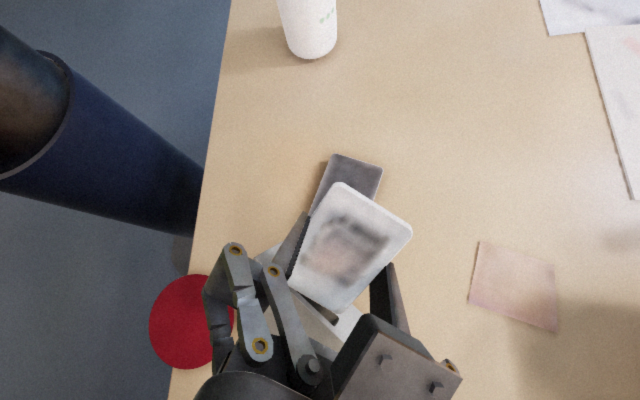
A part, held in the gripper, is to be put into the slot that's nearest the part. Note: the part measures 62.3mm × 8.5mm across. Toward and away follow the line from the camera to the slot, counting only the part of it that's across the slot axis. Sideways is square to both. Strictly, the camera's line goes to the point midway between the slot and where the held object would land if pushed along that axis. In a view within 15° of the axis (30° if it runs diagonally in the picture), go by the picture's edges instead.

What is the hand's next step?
Twist the part 19° clockwise, as seen from its rear end. Shift the part 9.6 mm to the far side. Then guide it straight in.
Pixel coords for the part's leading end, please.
(307, 293)
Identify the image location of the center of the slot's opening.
(307, 294)
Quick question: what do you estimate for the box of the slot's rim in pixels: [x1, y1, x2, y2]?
[274, 264, 340, 327]
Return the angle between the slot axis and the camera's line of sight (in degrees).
49°
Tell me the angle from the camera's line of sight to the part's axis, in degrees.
49°
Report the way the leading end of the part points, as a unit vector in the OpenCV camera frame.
[-0.51, 0.76, 0.41]
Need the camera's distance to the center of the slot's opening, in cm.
24.6 cm
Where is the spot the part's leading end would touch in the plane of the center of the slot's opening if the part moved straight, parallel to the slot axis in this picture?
(301, 300)
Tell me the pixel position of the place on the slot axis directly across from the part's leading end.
(312, 287)
